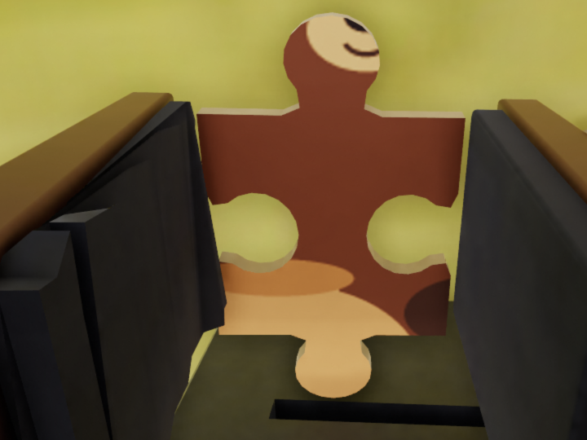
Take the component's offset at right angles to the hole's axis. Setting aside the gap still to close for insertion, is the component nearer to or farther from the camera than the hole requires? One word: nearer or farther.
farther
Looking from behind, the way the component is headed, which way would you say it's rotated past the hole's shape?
Counterclockwise.
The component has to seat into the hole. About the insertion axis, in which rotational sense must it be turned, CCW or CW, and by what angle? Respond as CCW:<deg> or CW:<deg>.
CW:4
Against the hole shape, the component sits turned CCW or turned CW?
CCW
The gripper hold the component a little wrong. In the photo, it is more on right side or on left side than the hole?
Left side
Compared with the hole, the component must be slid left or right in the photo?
Right
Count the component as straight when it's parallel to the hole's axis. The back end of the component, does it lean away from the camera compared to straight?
No
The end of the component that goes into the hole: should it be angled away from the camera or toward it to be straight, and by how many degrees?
Toward the camera, 2°
